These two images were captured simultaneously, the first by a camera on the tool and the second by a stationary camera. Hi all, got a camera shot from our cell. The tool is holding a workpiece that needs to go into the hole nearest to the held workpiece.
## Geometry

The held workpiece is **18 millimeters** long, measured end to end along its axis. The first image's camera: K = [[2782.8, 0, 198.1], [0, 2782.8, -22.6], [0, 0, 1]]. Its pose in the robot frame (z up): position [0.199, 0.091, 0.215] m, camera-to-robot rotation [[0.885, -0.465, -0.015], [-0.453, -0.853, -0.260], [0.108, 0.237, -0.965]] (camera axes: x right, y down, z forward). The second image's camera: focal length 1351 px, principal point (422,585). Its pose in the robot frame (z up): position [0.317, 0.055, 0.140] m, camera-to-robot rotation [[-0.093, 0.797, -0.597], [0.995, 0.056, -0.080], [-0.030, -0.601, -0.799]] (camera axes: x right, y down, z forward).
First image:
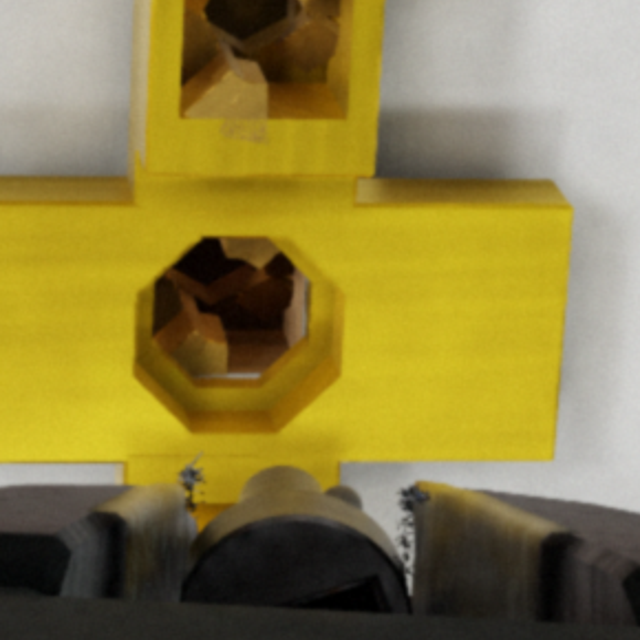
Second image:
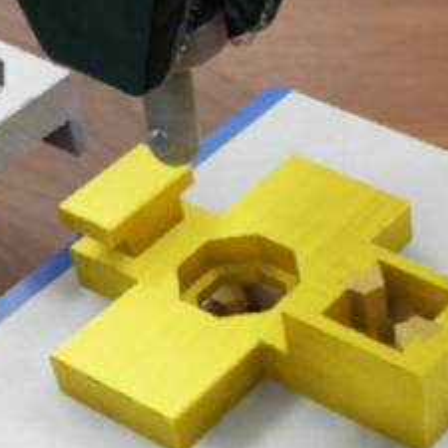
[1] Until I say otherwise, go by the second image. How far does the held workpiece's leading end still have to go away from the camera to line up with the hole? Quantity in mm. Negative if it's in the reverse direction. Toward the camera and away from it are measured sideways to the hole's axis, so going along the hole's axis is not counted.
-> -3
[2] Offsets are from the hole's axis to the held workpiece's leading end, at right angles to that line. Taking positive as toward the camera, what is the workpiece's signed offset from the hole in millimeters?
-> -3 mm
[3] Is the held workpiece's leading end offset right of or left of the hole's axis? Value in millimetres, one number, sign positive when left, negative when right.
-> 5
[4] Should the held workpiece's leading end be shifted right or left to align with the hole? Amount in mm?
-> 5 mm right
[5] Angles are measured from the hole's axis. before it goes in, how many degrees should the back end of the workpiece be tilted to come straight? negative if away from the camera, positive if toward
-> +4°
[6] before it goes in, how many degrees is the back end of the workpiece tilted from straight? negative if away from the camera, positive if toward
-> -4°
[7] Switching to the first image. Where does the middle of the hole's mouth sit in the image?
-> (239,335)
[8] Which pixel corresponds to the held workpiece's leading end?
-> (280,497)
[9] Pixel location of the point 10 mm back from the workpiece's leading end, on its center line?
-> (287,564)
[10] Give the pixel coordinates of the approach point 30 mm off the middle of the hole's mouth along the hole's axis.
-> (299,510)
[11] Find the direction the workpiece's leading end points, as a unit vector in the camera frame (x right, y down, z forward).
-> [-0.02, -0.25, 0.97]
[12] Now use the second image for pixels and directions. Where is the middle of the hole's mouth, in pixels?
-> (238,274)
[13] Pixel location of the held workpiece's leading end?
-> (177,159)
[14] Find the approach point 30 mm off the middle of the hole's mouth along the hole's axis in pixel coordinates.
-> (199,58)
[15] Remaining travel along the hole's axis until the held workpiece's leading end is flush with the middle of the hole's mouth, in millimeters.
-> 16 mm
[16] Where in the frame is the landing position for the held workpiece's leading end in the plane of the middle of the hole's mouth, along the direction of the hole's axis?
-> (198,264)
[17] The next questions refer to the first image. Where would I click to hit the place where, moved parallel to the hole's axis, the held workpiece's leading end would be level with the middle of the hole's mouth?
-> (251,407)
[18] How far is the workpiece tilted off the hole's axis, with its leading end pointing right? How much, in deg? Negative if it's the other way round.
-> 5
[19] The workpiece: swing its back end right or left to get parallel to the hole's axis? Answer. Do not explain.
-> right
